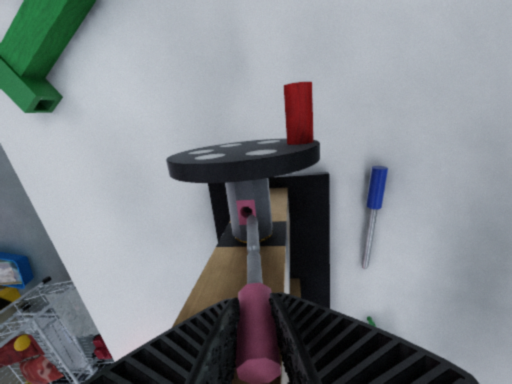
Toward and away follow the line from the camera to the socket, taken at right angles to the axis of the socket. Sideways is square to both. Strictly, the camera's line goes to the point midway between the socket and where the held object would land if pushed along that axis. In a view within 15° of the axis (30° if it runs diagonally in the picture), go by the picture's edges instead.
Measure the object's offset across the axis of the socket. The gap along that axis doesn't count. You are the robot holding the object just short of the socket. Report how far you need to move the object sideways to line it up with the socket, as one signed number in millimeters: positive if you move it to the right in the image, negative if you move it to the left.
-3.8 mm
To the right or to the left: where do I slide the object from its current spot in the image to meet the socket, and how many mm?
To the left, 3.8 mm
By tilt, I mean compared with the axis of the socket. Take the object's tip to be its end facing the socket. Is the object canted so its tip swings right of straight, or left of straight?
Left
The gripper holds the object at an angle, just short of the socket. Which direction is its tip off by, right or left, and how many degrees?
Left, 12 degrees
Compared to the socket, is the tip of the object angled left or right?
Left.
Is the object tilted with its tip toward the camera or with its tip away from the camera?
It's tilted 2° with its tip toward the camera.
